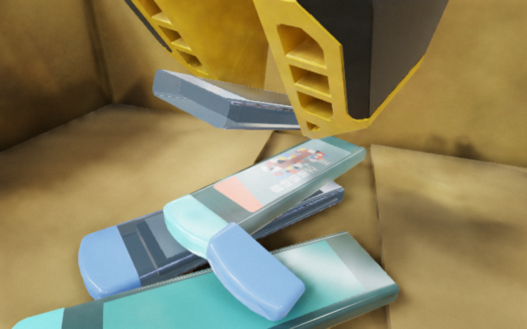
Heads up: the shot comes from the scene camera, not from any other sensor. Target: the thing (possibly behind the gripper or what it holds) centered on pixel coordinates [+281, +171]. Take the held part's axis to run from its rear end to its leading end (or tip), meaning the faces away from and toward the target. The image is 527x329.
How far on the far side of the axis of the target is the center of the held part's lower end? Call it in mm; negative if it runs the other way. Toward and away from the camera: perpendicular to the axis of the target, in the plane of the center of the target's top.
-5.4

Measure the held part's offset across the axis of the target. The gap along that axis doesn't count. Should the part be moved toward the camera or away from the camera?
away from the camera

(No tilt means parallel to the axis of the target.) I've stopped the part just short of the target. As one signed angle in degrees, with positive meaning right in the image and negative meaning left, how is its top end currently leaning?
13°

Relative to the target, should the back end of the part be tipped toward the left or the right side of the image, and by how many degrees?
Toward the left side, 13 degrees

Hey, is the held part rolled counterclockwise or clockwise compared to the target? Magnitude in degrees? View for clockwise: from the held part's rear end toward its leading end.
4° counterclockwise

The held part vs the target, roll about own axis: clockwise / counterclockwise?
counterclockwise

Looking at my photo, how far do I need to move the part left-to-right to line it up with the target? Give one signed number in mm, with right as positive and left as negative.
+3.4 mm

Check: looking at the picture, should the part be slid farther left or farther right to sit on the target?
Farther right

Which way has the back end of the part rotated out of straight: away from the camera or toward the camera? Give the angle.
Away from the camera, 12°

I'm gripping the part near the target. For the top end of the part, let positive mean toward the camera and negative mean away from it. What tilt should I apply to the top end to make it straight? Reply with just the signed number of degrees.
12
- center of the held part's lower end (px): (279, 117)
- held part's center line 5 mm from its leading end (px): (283, 106)
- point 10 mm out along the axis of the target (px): (283, 153)
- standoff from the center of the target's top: 28.7 mm
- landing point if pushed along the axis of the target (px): (273, 177)
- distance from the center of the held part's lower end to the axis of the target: 6.4 mm
